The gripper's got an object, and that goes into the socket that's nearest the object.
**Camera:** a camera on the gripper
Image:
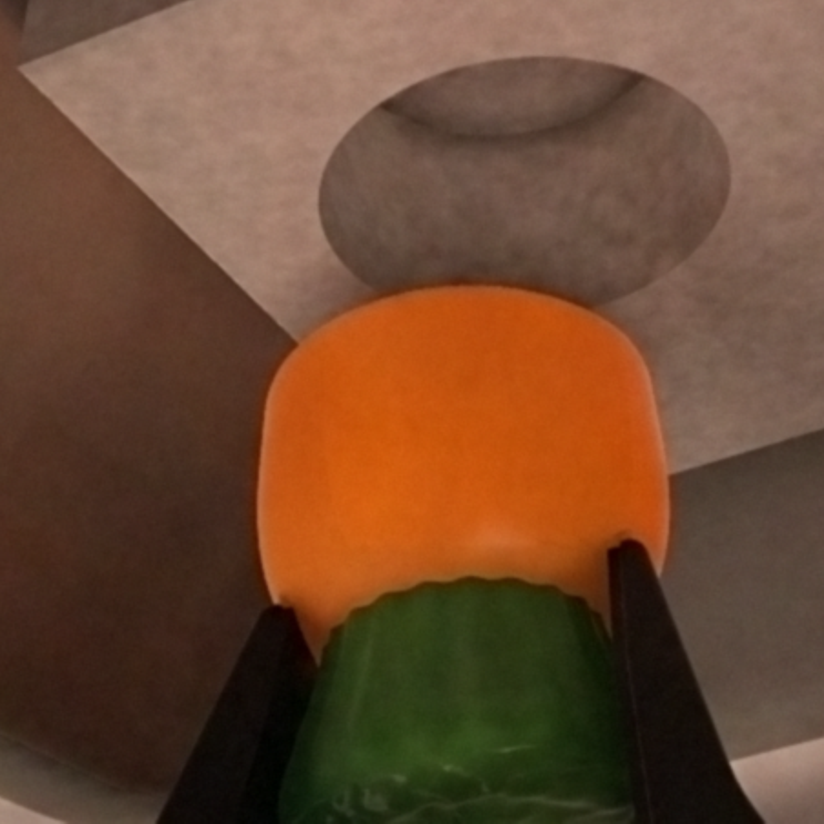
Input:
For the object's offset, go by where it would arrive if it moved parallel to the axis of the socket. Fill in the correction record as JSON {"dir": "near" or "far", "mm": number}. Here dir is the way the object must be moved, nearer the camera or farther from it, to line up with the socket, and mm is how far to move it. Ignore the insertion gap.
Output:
{"dir": "near", "mm": 17.3}

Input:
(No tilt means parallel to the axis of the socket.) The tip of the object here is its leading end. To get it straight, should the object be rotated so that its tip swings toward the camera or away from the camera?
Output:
Toward the camera

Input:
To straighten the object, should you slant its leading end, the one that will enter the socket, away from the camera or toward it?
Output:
toward
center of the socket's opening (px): [527, 200]
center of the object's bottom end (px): [460, 403]
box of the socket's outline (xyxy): [318, 56, 730, 321]
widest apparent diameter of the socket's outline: 413 px
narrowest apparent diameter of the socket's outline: 261 px
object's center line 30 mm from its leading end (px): [480, 704]
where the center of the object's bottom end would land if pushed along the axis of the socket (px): [453, 317]
